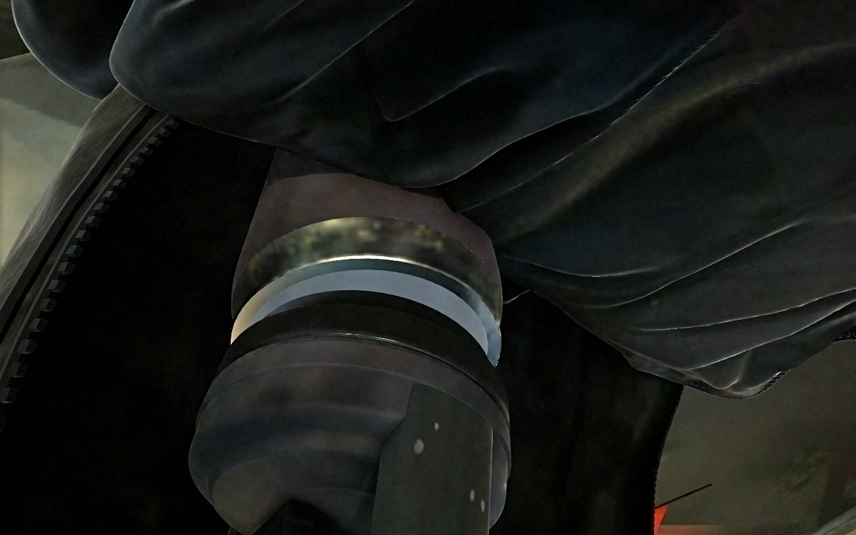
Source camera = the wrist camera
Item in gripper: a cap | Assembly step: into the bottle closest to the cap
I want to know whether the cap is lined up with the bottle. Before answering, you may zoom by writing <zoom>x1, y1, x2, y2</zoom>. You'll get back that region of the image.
<zoom>170, 35, 670, 535</zoom>
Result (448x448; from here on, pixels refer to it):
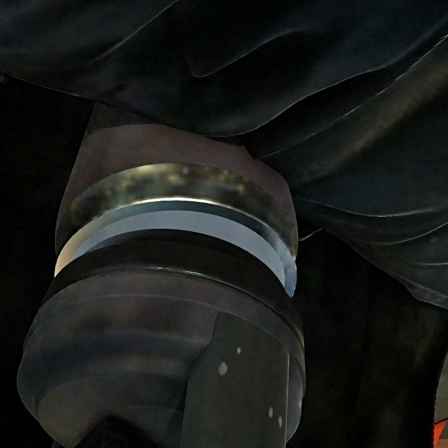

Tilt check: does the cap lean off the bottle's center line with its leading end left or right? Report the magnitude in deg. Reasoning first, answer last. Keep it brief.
Leading end at (179, 308)
30 mm back along its center line: (161, 401)
If it were straight, that would be at (176, 402)
The difference has a component of 15.1 px left
At about 3.79 px/mm, that's 15.1 / 3.79 = 4.0 mm
Its tail end leans asin(4.0 / 30) = 8° that way, so its leading end points right
Answer: right, 8 deg

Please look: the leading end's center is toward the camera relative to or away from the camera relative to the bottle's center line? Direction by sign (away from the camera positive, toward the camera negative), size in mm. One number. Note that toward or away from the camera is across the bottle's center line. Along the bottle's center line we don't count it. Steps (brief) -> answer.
Leading end at (179, 308), bottle at (178, 289)
Gap along the axis ≈ 7.0 mm
Pushed straight in, it lands at (179, 290)
Its miss has a component of 1.6 px away from the camera
Scale that way ≈ 1.9 px/mm
Offset = 1.6 / 1.9 = 0.8 mm
Answer: 0.8
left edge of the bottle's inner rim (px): (67, 288)
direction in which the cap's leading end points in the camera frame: [0.07, -0.65, 0.76]
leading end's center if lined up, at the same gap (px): (177, 307)
